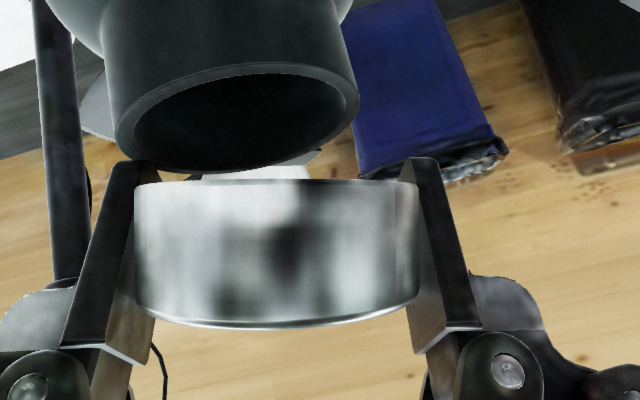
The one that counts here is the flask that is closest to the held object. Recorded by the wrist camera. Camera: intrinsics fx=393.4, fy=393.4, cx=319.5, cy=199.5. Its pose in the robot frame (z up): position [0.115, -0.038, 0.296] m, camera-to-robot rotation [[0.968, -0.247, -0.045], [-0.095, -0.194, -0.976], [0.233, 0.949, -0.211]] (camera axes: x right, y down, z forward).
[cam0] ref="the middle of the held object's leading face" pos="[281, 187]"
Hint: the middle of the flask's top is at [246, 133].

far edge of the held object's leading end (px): [283, 192]
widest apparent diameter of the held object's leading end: 284 px
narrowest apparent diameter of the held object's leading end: 15 px
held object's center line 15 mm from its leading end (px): [281, 258]
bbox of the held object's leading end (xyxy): [134, 178, 417, 192]
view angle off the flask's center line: 66°
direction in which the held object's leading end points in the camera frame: [-0.01, -1.00, 0.02]
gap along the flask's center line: 11.7 mm
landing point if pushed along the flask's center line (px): [269, 137]
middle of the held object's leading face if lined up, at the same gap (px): [257, 186]
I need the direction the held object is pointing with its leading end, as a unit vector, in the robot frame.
[0.24, 0.18, -0.96]
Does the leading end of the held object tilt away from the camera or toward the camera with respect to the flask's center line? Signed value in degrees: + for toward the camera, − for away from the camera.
13
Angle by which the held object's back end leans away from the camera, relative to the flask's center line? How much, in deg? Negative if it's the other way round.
13
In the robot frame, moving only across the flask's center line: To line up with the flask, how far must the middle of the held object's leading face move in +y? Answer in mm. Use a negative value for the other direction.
5.2
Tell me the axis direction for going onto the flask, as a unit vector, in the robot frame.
[0.00, 0.00, -1.00]
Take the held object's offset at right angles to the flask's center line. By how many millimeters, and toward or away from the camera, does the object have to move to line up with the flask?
4.5 mm toward the camera.
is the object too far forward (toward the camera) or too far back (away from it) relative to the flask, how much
too far back, 4.5 mm
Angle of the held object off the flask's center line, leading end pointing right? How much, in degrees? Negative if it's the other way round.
12
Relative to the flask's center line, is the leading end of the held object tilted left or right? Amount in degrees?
12° right
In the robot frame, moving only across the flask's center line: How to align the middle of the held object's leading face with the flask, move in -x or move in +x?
-x
